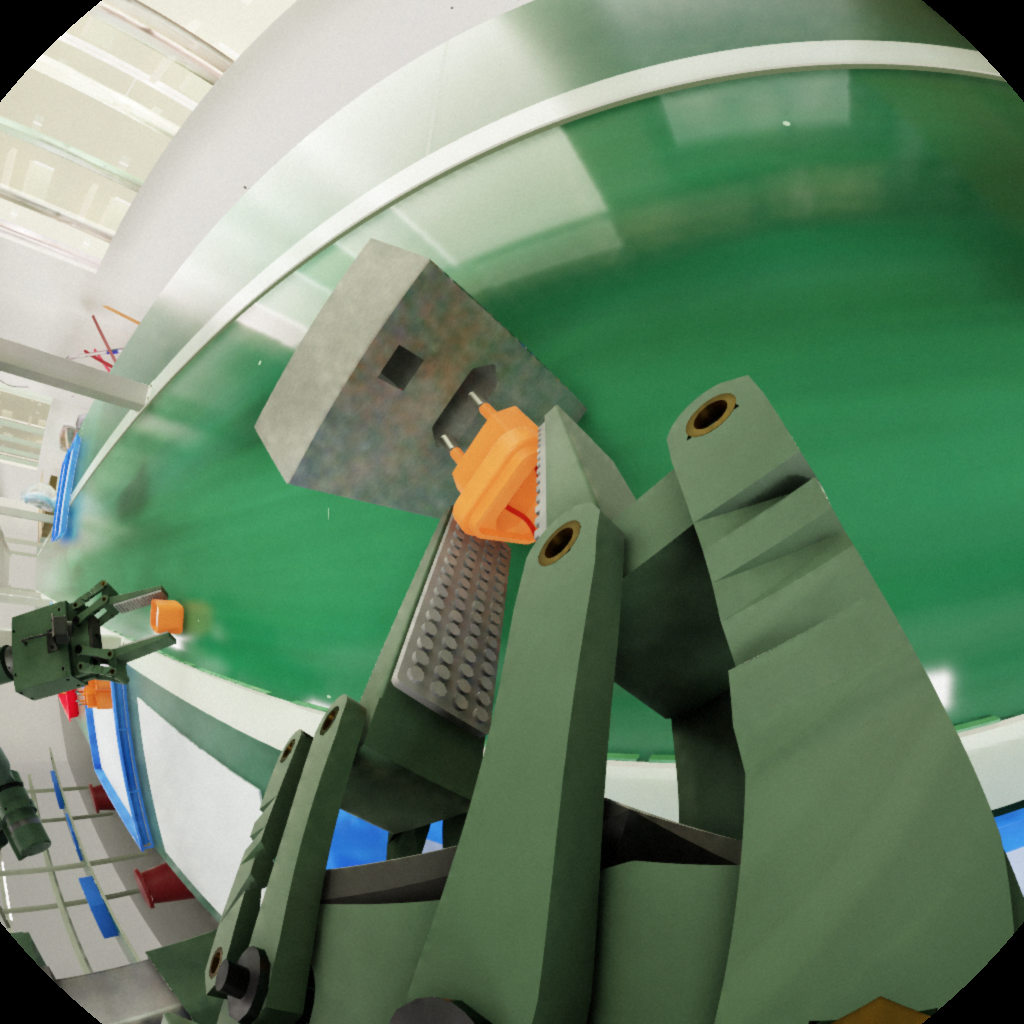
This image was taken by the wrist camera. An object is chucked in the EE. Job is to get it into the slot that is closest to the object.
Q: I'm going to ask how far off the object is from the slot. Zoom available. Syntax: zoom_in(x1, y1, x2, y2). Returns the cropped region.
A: zoom_in(300, 260, 600, 560)
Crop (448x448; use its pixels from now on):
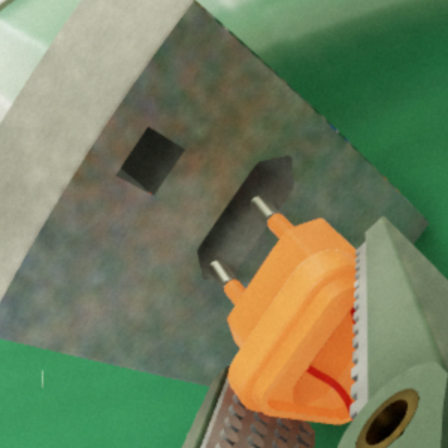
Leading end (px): [234, 233]
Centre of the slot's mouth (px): [246, 217]
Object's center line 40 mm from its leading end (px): [330, 342]
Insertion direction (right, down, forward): [-0.66, -0.59, 0.47]
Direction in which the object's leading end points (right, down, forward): [-0.52, -0.64, 0.56]
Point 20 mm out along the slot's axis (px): [303, 261]
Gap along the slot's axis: 2.3 mm
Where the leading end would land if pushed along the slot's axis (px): [229, 229]

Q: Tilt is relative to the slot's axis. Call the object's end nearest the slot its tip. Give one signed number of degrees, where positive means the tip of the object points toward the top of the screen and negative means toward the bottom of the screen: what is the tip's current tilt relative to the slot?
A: 7

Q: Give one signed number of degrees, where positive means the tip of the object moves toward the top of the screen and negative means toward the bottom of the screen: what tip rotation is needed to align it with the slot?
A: -7

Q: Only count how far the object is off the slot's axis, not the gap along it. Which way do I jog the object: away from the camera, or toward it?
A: away

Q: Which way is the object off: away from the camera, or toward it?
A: toward

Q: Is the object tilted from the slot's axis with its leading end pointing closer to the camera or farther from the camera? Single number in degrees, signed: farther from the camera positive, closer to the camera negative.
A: 7

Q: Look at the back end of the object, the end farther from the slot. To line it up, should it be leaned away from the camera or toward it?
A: Away

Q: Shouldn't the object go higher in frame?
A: Yes

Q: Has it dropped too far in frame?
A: Yes
